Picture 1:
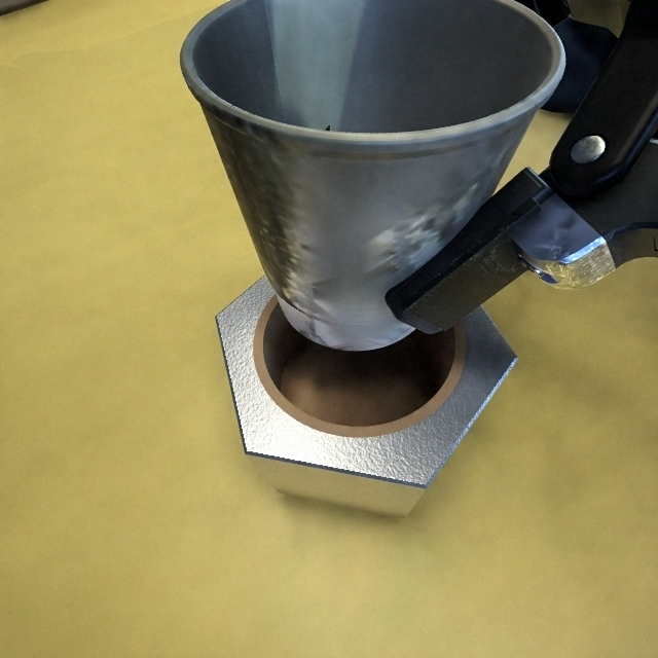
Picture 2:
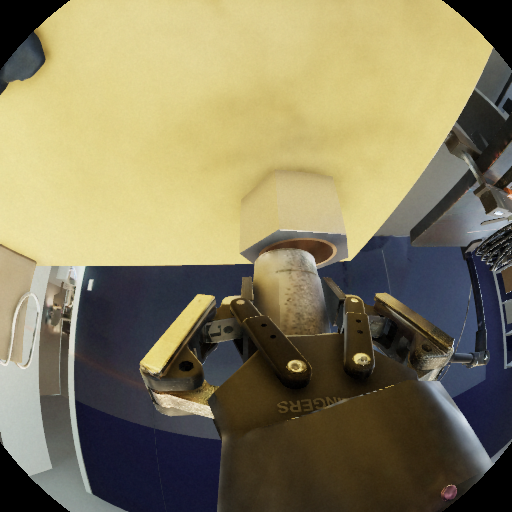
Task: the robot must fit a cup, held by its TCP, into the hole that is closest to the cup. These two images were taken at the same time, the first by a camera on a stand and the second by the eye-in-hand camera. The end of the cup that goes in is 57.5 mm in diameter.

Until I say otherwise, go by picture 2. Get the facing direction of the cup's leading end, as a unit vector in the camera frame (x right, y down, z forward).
[-0.01, -0.91, 0.42]
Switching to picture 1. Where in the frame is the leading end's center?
(354, 290)
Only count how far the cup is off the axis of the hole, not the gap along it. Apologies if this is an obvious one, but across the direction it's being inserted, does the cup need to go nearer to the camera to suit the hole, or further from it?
nearer
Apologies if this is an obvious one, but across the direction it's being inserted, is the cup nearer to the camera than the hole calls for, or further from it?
further
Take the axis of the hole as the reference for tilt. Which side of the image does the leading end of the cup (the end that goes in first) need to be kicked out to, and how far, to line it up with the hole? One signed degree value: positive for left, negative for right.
-2°
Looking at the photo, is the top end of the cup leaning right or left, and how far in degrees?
Right, 2°
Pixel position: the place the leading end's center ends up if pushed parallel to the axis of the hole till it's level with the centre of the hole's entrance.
(354, 302)
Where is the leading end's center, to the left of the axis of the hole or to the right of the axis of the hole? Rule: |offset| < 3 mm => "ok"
ok
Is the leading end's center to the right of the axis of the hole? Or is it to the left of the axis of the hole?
Left
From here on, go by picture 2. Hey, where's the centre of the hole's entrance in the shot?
(297, 256)
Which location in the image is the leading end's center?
(284, 261)
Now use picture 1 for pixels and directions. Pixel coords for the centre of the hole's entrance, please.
(357, 335)
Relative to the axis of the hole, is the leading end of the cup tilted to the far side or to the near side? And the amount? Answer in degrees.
1° to the near side
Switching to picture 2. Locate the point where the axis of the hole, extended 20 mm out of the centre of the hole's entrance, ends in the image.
(299, 278)
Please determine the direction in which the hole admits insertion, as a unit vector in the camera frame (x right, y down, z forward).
[-0.01, -0.92, 0.38]
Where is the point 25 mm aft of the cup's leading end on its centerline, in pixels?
(286, 291)
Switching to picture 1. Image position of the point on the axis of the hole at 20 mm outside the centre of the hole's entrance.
(357, 297)
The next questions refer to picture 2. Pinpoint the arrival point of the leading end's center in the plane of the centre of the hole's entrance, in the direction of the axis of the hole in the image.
(284, 253)
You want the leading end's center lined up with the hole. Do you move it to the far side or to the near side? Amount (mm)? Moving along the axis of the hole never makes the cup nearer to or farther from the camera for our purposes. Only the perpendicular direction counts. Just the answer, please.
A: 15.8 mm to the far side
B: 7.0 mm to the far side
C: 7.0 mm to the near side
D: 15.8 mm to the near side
B
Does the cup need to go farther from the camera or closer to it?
Farther from the camera, by 7.0 mm.
